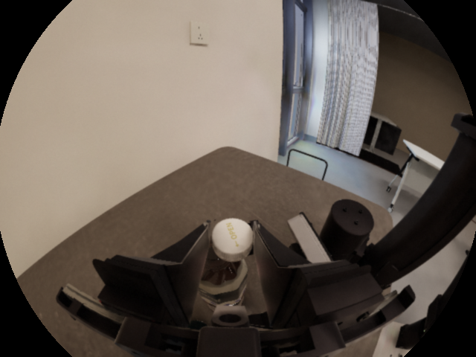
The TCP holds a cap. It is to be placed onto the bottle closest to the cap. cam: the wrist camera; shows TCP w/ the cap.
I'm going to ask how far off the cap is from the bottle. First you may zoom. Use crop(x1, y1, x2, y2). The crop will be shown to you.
crop(170, 200, 290, 320)
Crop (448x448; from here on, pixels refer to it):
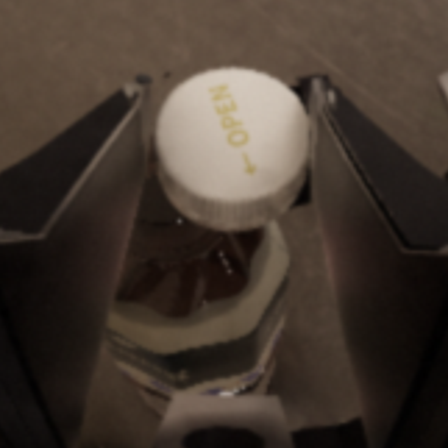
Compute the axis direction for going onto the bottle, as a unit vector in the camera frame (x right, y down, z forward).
[-0.01, 0.81, 0.58]
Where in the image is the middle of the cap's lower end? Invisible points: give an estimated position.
(232, 165)
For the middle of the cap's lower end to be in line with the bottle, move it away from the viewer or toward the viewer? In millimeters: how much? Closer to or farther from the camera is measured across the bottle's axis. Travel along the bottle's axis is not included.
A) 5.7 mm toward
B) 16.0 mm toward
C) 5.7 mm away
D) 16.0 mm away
C
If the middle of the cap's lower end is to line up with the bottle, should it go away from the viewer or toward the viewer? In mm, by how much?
5.7 mm away
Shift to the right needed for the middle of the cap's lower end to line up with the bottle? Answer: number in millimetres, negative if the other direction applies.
-15.3
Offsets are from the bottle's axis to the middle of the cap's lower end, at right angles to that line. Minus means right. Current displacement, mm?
-15.3 mm
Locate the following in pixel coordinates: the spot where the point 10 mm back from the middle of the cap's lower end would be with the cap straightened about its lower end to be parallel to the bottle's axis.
(231, 138)
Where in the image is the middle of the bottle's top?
(161, 176)
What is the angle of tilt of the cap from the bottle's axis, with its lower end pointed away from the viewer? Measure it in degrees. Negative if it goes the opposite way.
6
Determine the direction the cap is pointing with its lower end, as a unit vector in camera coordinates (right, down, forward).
[-0.03, 0.75, 0.66]
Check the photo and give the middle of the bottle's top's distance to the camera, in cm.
14.4 cm
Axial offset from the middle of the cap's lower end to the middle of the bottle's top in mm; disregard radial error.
11.1 mm
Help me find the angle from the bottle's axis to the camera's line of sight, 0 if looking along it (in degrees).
32
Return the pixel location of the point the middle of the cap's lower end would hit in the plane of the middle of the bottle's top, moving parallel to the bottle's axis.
(232, 191)
